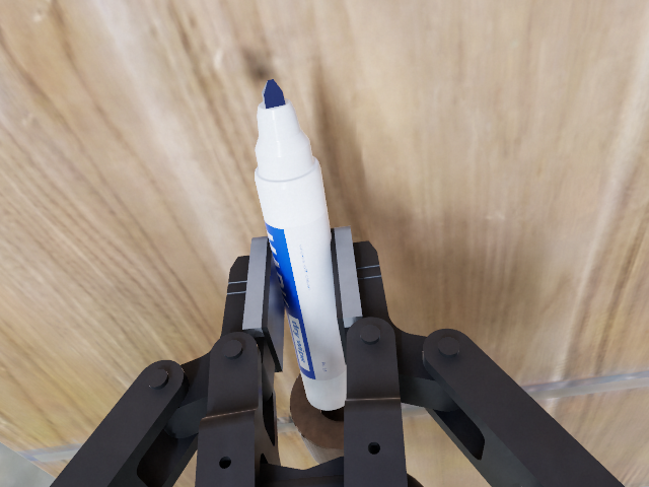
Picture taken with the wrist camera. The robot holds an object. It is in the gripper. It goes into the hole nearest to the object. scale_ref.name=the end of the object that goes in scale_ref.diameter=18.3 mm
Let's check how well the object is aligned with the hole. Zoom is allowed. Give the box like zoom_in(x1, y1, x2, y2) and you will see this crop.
zoom_in(210, 240, 450, 480)
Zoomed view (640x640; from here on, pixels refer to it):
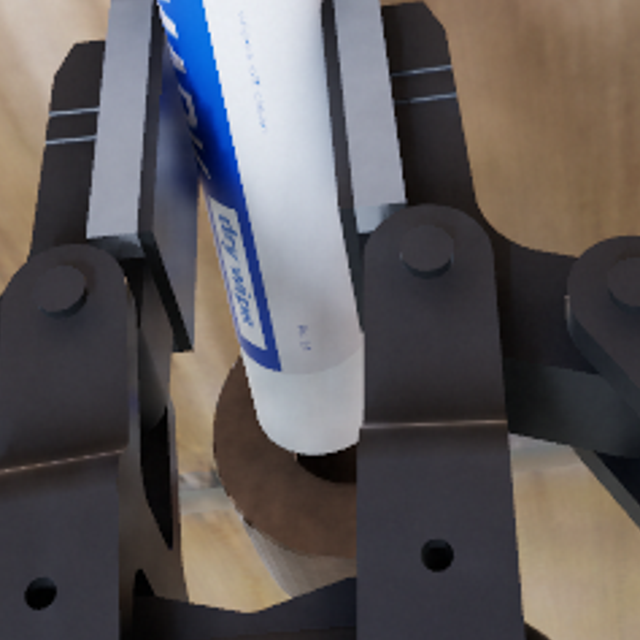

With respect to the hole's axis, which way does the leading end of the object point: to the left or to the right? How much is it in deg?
left, 6 degrees
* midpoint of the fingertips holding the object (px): (256, 71)
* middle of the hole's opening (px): (352, 415)
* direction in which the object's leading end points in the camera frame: [0.13, 0.81, 0.57]

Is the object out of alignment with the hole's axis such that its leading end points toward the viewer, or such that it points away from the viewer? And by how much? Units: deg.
toward, 10 degrees

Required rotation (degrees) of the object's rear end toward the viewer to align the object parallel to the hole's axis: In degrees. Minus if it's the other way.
10
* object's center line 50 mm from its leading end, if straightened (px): (241, 196)
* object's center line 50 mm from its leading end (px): (267, 132)

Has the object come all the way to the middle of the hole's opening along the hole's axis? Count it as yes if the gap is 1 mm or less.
no
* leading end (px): (320, 401)
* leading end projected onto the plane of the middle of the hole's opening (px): (327, 421)
